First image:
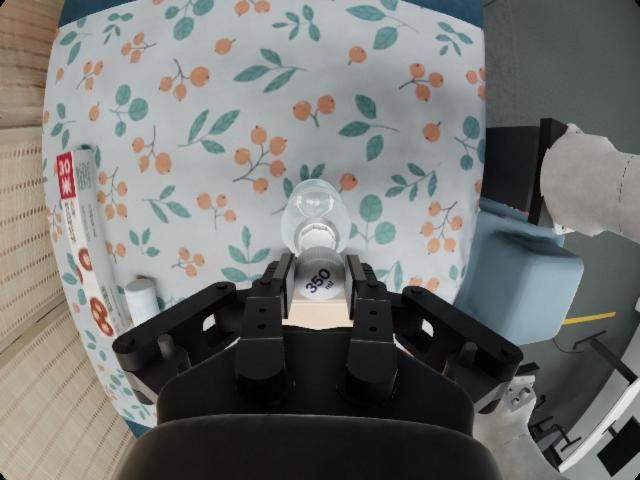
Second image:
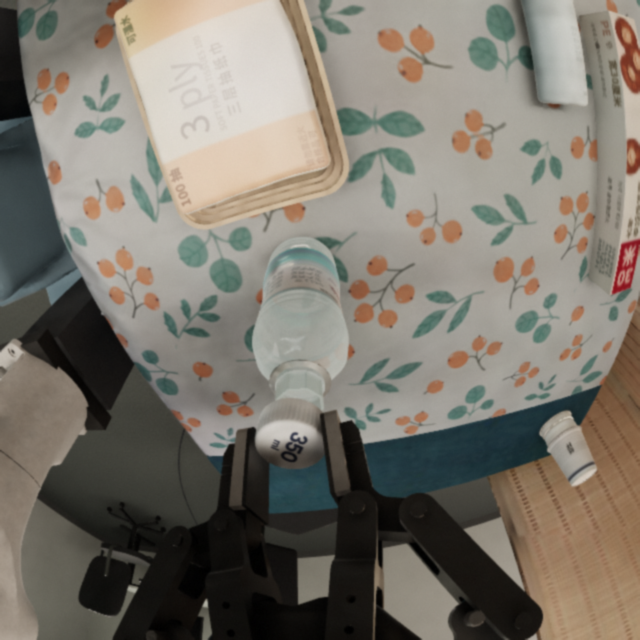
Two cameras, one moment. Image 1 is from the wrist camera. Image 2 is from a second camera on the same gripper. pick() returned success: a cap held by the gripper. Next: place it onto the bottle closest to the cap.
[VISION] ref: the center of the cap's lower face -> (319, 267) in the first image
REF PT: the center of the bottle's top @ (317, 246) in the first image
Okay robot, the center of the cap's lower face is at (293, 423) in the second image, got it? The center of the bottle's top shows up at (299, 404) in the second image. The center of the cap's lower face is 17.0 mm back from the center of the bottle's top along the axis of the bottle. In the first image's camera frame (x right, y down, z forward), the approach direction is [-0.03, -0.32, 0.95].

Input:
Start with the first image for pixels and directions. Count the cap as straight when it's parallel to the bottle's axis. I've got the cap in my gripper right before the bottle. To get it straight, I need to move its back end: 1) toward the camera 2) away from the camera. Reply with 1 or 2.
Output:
1
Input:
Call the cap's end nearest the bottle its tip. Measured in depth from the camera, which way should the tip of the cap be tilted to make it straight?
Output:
Away from the camera
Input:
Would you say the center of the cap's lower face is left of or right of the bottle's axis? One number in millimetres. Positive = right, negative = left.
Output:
0.4
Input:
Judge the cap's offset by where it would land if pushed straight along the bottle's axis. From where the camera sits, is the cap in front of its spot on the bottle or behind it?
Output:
behind
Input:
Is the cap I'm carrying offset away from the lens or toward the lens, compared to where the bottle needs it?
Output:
It's offset away from the lens.
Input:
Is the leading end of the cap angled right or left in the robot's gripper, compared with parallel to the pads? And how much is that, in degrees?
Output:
left, 3.1°
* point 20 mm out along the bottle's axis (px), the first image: (318, 258)
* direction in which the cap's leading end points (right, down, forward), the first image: [-0.04, -0.48, 0.88]
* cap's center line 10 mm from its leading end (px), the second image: (291, 440)
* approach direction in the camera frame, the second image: [-0.04, -0.56, 0.83]
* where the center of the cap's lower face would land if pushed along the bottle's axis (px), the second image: (293, 395)
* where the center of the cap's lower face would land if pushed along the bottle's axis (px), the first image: (318, 256)
